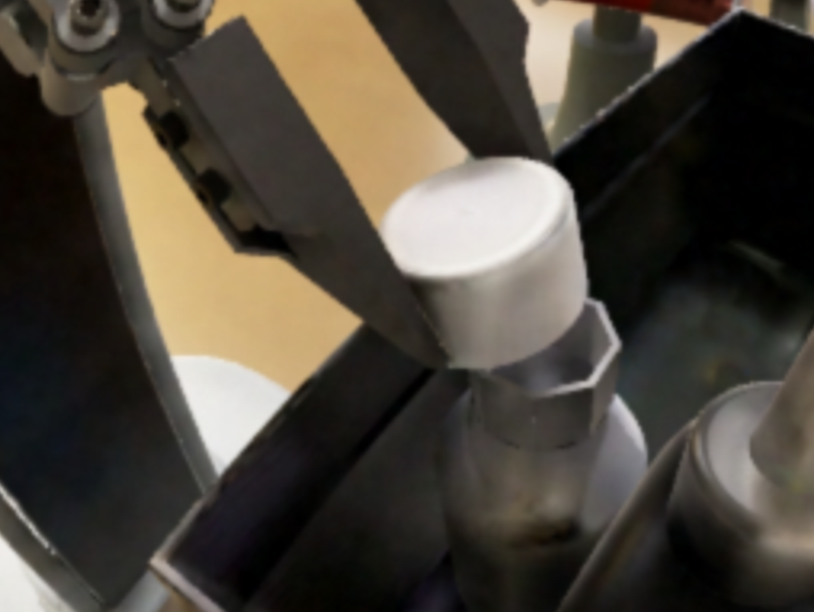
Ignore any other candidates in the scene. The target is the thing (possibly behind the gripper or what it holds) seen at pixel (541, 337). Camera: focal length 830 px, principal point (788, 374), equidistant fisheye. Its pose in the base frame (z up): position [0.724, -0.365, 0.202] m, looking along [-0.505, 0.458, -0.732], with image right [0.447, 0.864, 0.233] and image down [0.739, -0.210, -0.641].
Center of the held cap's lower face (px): (494, 301)
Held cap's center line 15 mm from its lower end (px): (472, 232)
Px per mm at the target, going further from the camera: 4.3
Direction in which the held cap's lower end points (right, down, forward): [0.00, 0.66, 0.75]
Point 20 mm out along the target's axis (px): (544, 250)
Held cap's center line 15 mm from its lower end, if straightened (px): (493, 233)
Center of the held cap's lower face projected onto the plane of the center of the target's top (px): (495, 326)
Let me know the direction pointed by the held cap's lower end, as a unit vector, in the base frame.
[0.11, 0.20, -0.97]
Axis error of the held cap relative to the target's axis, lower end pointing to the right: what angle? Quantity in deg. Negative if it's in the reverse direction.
13
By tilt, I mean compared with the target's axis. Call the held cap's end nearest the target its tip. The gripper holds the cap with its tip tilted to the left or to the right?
The tip is tilted to the right.
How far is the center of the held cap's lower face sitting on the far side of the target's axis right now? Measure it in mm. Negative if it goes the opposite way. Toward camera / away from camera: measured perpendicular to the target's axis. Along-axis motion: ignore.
3
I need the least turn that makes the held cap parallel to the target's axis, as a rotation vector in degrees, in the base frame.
[-12, 6, 0]
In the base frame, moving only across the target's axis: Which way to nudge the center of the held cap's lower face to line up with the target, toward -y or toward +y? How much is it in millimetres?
+y, 7 mm
